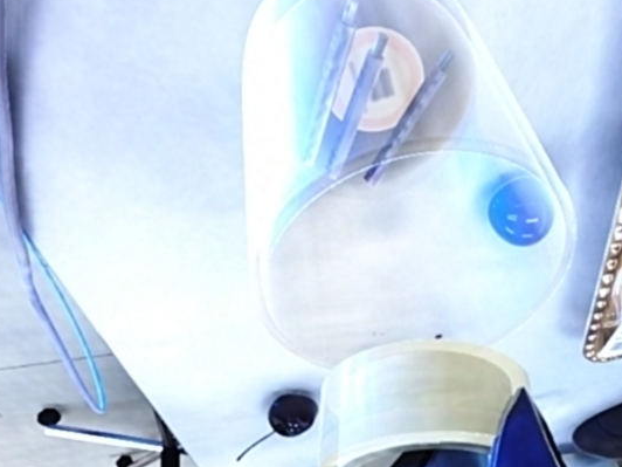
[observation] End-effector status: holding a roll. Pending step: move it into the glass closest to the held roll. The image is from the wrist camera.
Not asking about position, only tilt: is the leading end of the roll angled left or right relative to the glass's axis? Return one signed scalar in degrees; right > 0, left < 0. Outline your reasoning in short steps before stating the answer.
Leading end at [427, 395]
10 mm back along its center line: [429, 441]
If it were straight, that would be at [438, 439]
The difference has a component of 9.7 px left
At about 5.2 px/mm, that's 9.7 / 5.2 = 1.9 mm
Its tail end leans asin(1.9 / 10) = 11° that way, so its leading end points right
Answer: 11

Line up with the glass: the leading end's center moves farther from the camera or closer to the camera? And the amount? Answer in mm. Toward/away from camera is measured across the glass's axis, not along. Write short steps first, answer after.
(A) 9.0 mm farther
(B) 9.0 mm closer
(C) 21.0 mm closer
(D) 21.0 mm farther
Leading end at [427, 395], glass at [422, 288]
Gap along the axis ≈ 34.3 mm
Pushed straight in, it lands at [394, 269]
Its miss has a component of 25.6 px closer to the camera
Scale that way ≈ 2.86 px/mm
Offset = 25.6 / 2.86 = 9.0 mm
Answer: A

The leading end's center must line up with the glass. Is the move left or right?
Right

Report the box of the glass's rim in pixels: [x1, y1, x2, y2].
[265, 152, 567, 371]

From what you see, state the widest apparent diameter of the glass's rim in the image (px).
310 px

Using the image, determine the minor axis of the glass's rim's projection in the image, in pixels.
209 px

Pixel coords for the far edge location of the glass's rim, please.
[441, 364]
